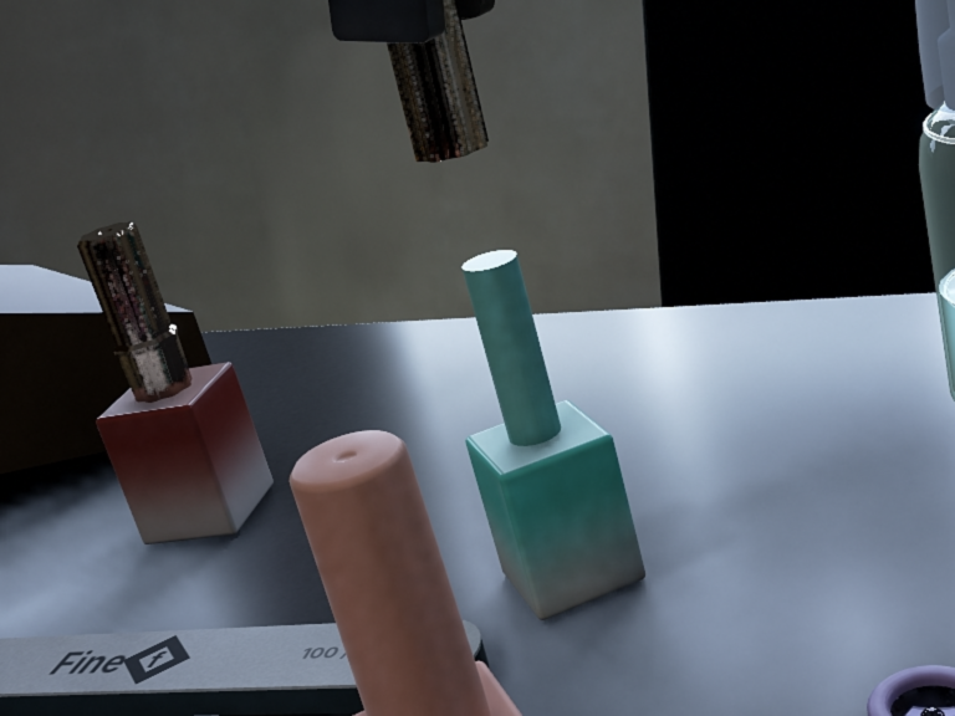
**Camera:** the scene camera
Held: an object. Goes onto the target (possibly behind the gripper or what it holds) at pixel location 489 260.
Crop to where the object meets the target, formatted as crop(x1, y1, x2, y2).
crop(280, 0, 700, 420)
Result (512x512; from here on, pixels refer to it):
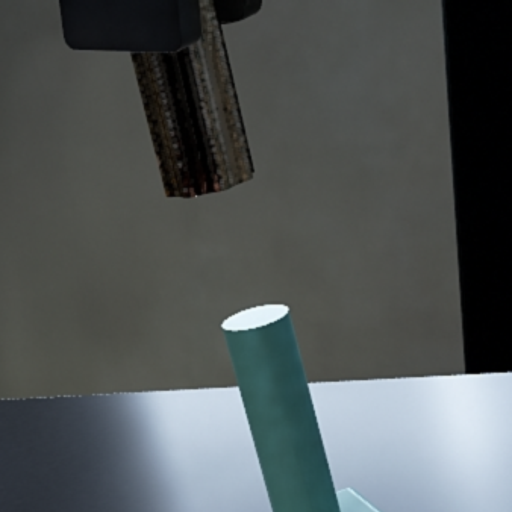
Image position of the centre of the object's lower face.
(210, 183)
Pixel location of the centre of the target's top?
(255, 317)
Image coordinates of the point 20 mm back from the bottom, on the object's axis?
(181, 63)
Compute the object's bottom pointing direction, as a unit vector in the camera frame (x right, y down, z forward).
[0.22, 0.91, 0.36]
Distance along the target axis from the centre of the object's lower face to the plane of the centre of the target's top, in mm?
25.0 mm
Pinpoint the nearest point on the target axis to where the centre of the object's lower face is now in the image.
(218, 177)
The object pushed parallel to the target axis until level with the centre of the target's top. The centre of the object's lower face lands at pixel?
(248, 324)
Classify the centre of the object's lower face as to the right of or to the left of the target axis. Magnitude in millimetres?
left, 1.5 mm
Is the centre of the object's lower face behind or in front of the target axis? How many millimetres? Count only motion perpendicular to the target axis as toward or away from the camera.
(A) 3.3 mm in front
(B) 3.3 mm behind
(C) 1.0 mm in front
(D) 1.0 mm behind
A
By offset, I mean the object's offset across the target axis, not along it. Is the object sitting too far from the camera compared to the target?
No
